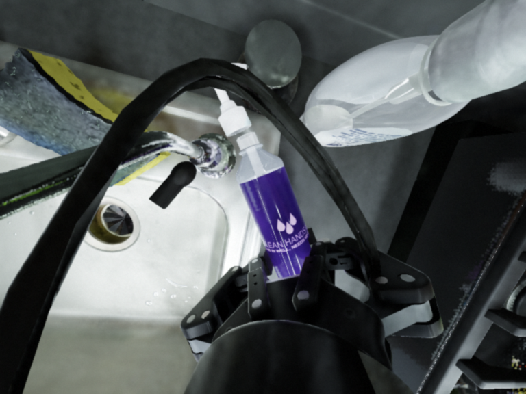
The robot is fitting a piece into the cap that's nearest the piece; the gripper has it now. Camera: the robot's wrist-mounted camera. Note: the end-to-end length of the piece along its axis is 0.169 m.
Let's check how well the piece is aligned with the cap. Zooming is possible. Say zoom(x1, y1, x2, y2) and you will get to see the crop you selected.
zoom(200, 90, 300, 190)
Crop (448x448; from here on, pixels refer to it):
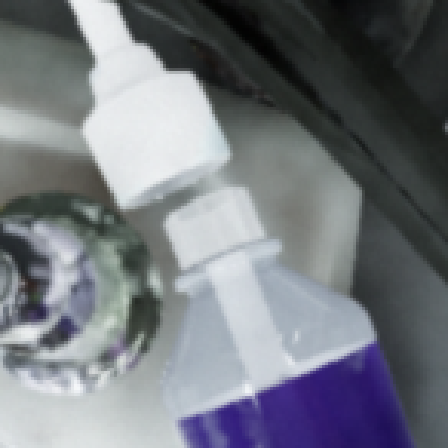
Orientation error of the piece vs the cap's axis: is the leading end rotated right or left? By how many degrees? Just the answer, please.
right, 3.2 degrees
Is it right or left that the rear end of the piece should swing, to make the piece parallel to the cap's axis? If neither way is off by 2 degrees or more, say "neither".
right
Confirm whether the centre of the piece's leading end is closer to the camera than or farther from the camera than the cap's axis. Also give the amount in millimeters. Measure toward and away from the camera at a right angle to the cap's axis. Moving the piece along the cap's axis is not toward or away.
Can't tell exactly from this view: somewhere between 9.0 mm closer and 9.0 mm farther. I'd look again from closer, or from another side.
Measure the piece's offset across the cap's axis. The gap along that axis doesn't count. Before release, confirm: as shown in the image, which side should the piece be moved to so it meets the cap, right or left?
Left
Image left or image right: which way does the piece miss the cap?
Image right
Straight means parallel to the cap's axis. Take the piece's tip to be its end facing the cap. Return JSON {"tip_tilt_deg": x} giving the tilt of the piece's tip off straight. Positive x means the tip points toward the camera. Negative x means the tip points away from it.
{"tip_tilt_deg": -6.1}
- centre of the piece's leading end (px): (204, 206)
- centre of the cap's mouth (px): (175, 182)
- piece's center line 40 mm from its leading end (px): (276, 387)
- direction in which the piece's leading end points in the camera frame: [-0.37, -0.91, -0.19]
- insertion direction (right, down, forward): [-0.41, -0.86, -0.29]
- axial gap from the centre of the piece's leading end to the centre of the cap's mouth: 5.8 mm
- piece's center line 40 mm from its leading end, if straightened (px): (284, 381)
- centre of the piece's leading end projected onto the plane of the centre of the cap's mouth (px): (191, 178)
